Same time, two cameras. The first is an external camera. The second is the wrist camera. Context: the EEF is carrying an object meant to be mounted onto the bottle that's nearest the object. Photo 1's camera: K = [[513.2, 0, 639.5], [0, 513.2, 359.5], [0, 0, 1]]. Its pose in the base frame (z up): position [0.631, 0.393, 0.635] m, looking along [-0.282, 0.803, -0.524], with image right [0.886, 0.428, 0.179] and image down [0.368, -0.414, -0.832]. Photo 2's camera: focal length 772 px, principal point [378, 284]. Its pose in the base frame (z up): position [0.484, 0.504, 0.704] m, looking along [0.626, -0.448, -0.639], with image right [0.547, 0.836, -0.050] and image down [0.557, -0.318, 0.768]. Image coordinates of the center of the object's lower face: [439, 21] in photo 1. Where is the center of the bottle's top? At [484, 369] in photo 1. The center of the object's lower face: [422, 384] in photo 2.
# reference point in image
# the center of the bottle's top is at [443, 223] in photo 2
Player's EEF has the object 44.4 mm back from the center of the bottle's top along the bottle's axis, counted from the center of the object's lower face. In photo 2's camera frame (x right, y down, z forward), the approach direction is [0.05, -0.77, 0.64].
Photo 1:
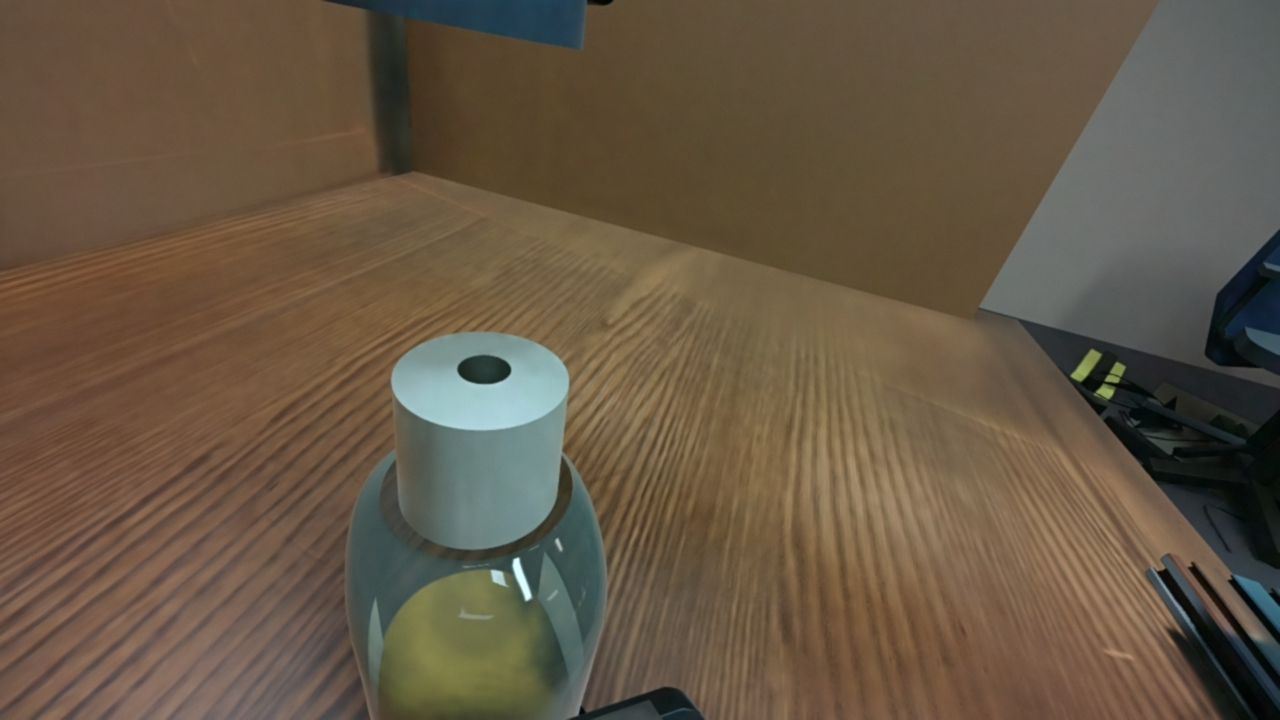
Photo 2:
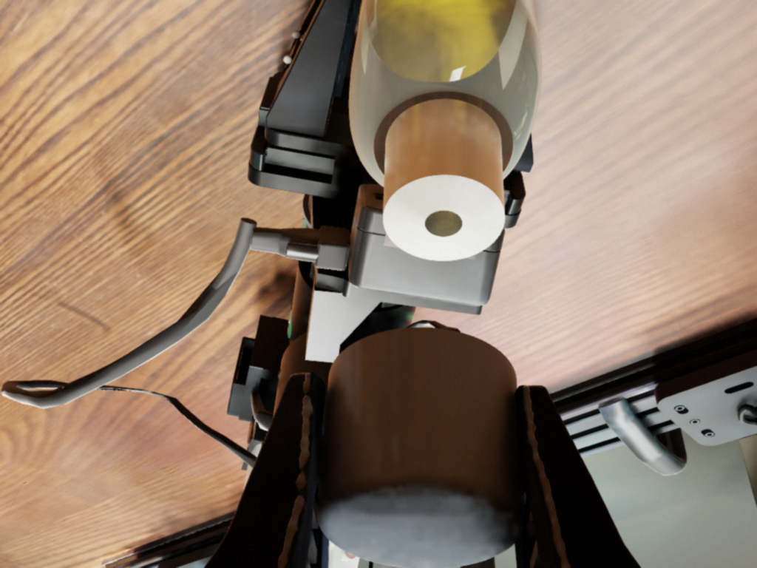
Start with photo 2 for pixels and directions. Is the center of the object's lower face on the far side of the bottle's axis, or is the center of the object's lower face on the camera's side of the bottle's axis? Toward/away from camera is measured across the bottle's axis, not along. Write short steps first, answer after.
Photo 2: leading end at [422, 384], bottle at [443, 223]
Photo 1: leading end at [439, 21], bottle at [484, 369]
Let g be the gap along the axis, d the offset away from photo 2's camera, and s the offset to the right in photo 2
s ≈ -3.9 mm
In photo 2 it looks 27.6 mm out along the axis: 0.72 g + 0.7 d + 0.01 s = 27.6
In photo 1 it looks 39.0 mm out along the axis: 0.82 g - 0.53 d + 0.2 s = 39.0
Solving: g = 44.5 mm, d = -6.3 mm
So: camera's side
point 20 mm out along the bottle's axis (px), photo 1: [487, 246]
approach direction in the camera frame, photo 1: [-0.18, 0.83, 0.52]
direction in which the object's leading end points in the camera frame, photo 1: [-0.17, 0.84, 0.51]
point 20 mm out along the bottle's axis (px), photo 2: [443, 296]
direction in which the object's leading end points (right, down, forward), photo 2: [0.05, -0.75, 0.66]
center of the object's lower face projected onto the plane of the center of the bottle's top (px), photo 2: [425, 203]
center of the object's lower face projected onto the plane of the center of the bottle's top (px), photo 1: [446, 353]
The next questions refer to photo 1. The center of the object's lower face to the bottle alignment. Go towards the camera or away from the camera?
towards
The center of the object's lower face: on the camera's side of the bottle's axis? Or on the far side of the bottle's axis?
far side
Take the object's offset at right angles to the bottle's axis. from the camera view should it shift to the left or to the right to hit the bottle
to the right
